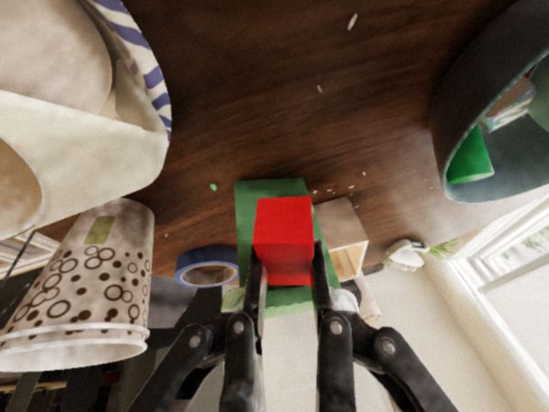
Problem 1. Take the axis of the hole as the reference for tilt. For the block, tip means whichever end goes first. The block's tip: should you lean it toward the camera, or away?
toward

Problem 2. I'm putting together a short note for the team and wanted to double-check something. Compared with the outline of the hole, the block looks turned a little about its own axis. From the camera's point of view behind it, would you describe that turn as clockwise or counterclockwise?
Clockwise

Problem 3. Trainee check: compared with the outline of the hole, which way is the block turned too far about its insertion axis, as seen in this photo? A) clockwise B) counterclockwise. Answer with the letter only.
A

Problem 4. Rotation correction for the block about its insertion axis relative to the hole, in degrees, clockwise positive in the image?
-12

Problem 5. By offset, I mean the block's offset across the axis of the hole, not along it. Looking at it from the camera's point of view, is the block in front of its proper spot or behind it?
front

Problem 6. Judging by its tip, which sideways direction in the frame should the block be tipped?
Left

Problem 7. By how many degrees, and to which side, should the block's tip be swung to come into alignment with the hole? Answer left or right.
10 degrees, left

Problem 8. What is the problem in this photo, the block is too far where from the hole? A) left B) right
B
